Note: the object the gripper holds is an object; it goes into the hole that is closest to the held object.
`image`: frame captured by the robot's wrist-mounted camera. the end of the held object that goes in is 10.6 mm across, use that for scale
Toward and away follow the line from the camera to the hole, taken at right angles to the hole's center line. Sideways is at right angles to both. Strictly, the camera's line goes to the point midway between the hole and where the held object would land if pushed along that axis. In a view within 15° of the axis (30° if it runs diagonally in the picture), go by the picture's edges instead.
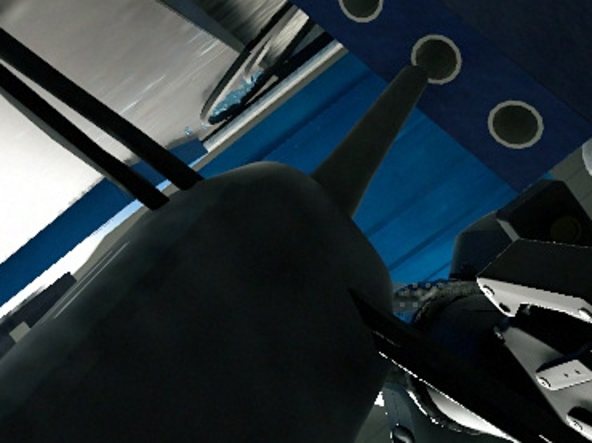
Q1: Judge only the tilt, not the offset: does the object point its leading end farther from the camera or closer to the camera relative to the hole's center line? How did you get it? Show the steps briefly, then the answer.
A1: Leading end at x=413, y=78
50 mm back along its center line: x=333, y=191
If it were straight, that would be at x=306, y=176
The difference has a component of 7.4 px closer to the camera
At about 3.24 px/mm, that's 7.4 / 3.24 = 2.3 mm
Its rear end leans asin(2.3 / 50) = 3° that way, so its leading end points farther from the camera
Answer: Farther
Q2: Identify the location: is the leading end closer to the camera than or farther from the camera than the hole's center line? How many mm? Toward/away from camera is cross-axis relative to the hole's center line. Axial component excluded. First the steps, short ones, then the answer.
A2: Leading end at x=413, y=78, hole at x=435, y=59
Gap along the axis ≈ 8.0 mm
Pushed straight in, it lands at x=427, y=65
Its miss has a component of 9.7 px farther from the camera
Scale that way ≈ 3.5 px/mm
Offset = 9.7 / 3.5 = 2.8 mm
Answer: 2.8 mm farther
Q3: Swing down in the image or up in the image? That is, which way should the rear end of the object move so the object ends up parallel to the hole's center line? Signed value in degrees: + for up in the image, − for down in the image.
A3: 7
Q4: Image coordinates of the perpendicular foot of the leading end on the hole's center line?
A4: x=421, y=72
